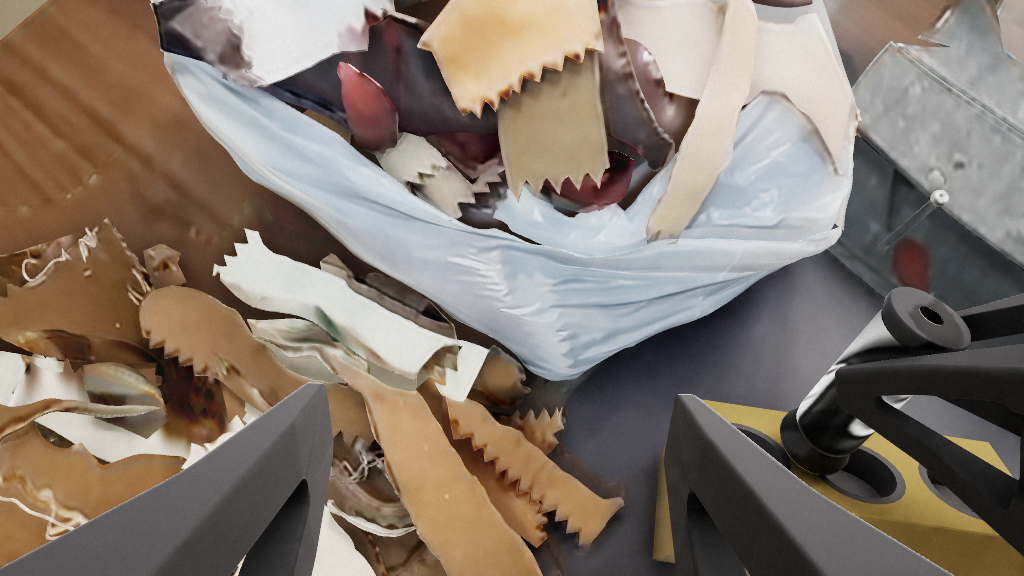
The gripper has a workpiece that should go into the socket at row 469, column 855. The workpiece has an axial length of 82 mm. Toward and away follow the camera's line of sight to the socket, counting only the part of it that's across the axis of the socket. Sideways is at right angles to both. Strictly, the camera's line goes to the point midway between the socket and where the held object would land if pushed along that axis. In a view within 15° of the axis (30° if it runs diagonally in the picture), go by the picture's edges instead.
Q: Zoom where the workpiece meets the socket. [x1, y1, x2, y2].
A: [630, 190, 990, 550]
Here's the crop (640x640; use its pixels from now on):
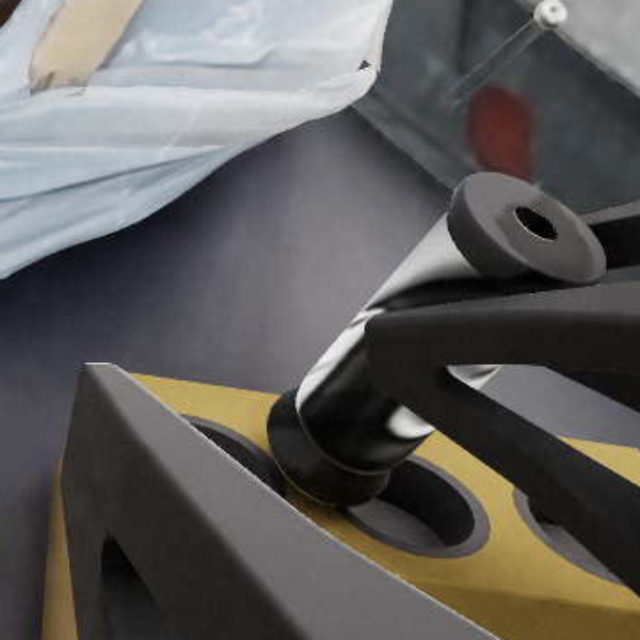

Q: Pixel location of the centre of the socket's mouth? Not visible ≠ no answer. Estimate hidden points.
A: (400, 496)

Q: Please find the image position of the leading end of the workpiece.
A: (321, 453)

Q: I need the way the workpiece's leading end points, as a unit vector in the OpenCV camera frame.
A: [-0.21, 0.67, 0.71]

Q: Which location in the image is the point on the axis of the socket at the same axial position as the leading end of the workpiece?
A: (409, 475)

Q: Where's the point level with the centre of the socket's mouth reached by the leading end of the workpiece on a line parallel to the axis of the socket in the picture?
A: (312, 475)

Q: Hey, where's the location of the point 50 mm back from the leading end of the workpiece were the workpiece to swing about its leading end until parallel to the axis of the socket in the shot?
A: (392, 270)

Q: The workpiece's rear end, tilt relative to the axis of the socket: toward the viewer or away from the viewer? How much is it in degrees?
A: Toward, 12 degrees

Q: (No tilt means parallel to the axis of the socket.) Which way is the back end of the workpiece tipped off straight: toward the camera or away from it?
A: The back end is tipped toward the camera.

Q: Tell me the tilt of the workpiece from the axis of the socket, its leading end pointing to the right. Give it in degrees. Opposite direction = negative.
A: -15

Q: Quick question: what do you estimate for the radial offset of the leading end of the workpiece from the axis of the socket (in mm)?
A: 19.5 mm

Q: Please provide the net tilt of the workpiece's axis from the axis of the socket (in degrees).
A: 19 degrees
